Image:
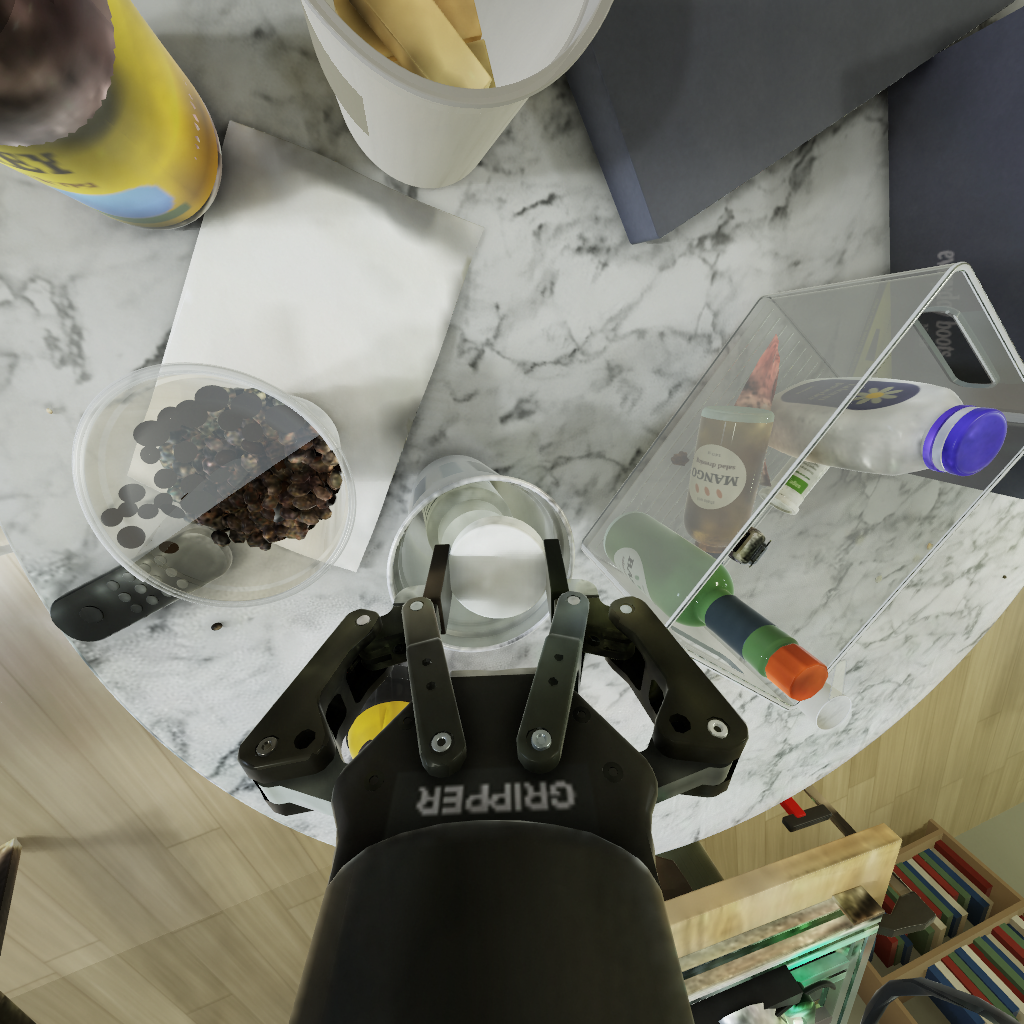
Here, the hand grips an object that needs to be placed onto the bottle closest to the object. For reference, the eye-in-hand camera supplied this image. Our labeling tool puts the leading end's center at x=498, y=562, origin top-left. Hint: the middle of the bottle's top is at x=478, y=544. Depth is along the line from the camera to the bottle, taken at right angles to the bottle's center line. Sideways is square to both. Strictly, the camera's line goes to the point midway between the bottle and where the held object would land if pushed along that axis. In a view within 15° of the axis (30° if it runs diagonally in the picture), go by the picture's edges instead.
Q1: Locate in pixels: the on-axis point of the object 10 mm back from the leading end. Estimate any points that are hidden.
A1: x=498, y=570
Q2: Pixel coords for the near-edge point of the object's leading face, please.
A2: x=480, y=518
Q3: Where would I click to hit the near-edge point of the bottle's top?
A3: x=463, y=513
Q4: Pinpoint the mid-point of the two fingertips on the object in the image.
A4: x=498, y=555
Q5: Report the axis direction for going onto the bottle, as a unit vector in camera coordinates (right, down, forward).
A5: [-0.25, -0.33, 0.91]
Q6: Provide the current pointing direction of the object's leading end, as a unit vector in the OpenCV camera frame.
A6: [0.01, -0.29, 0.96]
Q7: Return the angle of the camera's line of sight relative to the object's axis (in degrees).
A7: 24°
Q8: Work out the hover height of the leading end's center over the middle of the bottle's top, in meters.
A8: 0.0335 m
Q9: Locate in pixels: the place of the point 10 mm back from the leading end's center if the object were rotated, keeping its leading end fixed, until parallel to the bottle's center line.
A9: x=503, y=571
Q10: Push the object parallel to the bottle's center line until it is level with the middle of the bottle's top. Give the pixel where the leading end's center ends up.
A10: x=485, y=535
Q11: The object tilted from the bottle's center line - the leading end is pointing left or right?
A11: right
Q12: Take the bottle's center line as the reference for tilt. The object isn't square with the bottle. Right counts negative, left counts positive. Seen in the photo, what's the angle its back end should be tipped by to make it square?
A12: -13°
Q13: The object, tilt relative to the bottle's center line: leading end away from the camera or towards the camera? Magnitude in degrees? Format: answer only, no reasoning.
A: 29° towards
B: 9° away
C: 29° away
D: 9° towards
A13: B
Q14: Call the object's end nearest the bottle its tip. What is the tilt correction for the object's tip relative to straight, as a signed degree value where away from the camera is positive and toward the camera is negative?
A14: -9°
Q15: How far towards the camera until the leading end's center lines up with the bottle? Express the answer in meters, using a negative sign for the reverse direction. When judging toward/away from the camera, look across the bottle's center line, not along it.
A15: -0.0033
